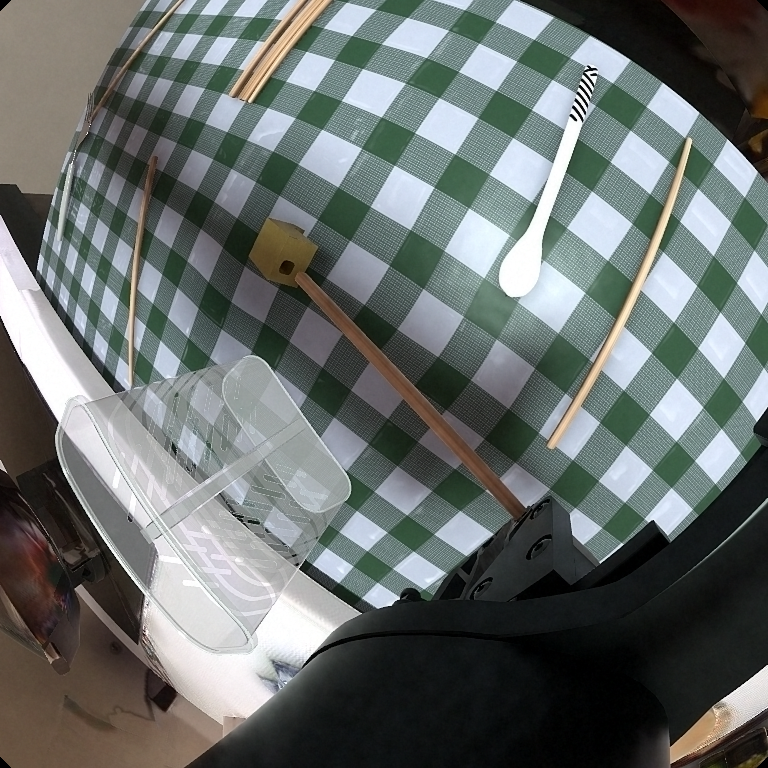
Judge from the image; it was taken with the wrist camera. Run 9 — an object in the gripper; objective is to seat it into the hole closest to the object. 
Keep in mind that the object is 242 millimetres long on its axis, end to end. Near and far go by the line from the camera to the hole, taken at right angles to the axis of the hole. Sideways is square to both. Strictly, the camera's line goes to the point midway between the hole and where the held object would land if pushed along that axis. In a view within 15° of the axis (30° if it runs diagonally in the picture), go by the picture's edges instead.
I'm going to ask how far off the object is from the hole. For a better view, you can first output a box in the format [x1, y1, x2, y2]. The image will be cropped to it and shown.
[240, 210, 340, 310]
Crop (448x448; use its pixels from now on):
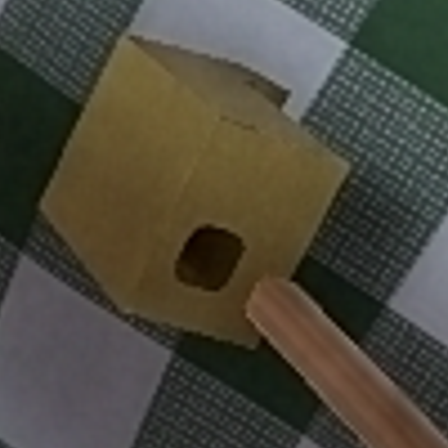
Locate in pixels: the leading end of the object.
(266, 294)
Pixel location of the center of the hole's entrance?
(209, 258)
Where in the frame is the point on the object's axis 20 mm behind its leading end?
(354, 387)
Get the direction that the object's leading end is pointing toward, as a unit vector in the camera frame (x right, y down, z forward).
[-0.63, -0.69, 0.36]
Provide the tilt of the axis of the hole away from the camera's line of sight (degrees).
33°
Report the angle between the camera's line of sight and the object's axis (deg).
47°
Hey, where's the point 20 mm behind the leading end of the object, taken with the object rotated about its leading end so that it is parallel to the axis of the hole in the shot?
(336, 366)
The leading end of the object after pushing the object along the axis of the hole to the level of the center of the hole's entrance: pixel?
(204, 230)
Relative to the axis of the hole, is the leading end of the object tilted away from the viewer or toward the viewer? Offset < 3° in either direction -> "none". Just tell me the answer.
toward
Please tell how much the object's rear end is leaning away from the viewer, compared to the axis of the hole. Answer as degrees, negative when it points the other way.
12
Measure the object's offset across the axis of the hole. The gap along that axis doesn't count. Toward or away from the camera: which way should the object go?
Away from the camera
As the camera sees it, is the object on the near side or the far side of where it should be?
the near side
